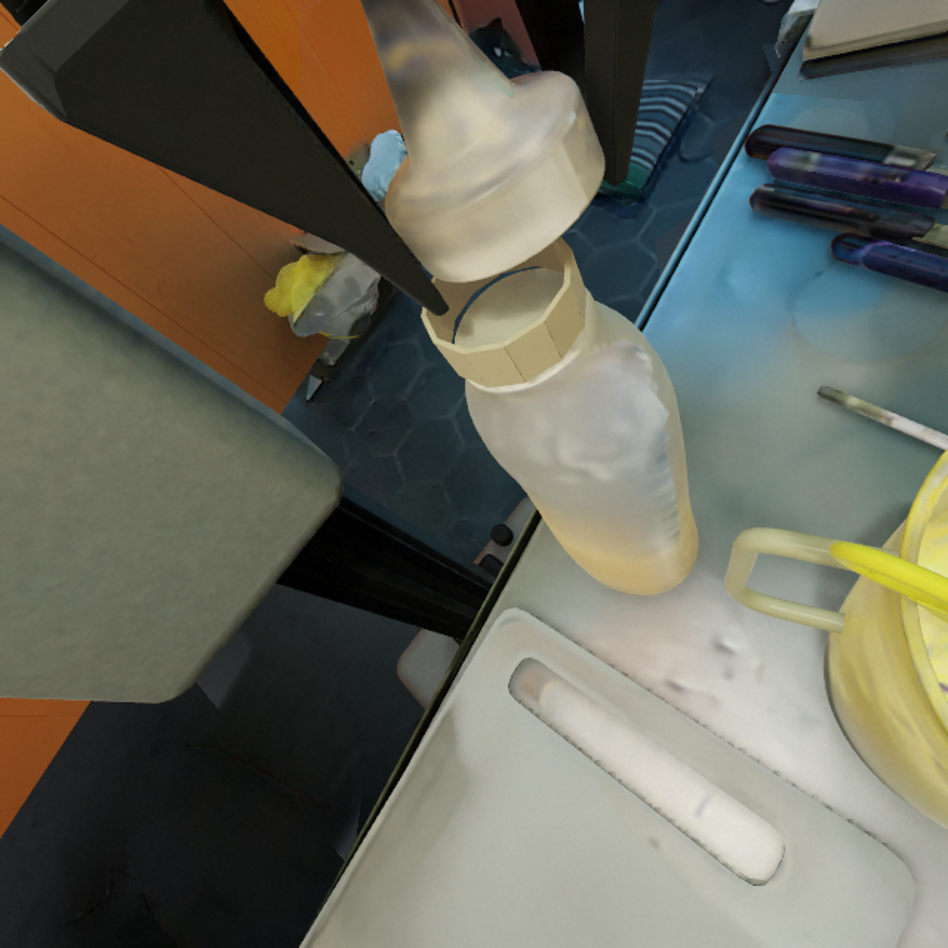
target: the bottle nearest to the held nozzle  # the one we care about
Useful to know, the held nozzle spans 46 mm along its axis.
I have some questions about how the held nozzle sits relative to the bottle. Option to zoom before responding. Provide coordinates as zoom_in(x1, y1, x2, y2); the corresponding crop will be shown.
zoom_in(230, 0, 800, 570)
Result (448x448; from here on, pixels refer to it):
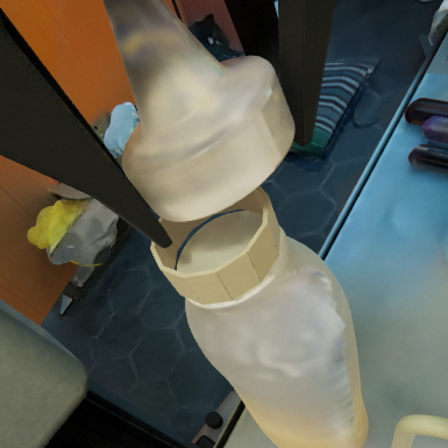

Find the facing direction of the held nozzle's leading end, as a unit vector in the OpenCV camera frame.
[0.47, 0.52, 0.71]

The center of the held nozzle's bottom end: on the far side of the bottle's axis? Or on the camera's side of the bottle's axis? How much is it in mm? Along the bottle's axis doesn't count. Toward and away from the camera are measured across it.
4.2 mm to the far side

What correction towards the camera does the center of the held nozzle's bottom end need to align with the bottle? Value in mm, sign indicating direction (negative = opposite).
4.2

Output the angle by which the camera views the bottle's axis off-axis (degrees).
50

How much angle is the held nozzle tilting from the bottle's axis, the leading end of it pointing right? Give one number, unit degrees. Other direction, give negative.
1

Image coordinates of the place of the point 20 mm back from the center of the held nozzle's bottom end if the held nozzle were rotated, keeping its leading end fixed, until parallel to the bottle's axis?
(191, 100)

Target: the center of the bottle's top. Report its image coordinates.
(206, 223)

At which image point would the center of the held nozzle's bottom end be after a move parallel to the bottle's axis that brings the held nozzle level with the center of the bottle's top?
(233, 197)

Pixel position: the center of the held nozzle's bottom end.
(220, 168)

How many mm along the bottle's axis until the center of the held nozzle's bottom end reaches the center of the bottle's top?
10.9 mm

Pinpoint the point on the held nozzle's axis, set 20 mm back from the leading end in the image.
(186, 96)

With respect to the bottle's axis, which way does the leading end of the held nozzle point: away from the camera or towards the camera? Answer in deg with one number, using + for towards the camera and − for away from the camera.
10

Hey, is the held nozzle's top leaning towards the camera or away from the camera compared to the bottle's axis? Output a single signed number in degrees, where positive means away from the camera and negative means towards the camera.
10
